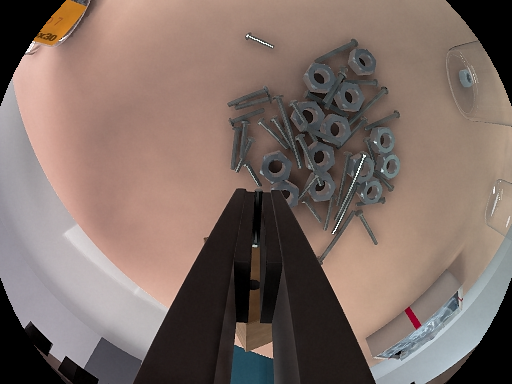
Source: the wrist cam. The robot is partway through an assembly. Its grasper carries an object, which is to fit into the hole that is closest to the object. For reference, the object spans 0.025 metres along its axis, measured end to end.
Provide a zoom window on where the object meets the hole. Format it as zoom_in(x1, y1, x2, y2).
zoom_in(160, 150, 330, 320)
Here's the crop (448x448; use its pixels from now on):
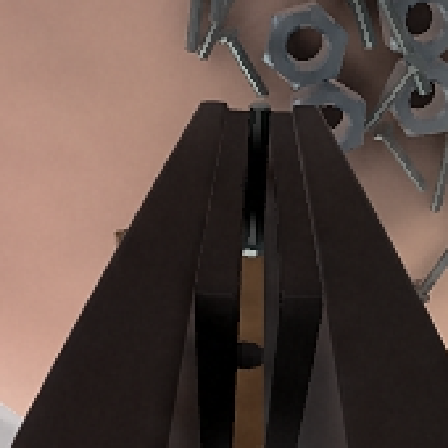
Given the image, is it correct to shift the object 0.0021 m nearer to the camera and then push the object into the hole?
Yes. It's already straight, so go ahead.
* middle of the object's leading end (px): (252, 252)
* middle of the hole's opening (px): (245, 355)
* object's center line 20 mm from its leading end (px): (258, 135)
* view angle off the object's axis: 57°
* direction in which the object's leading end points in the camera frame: [-0.04, 0.96, 0.29]
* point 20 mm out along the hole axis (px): (249, 269)
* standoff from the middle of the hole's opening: 0.0217 m
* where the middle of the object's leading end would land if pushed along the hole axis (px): (247, 347)
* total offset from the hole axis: 0.0021 m
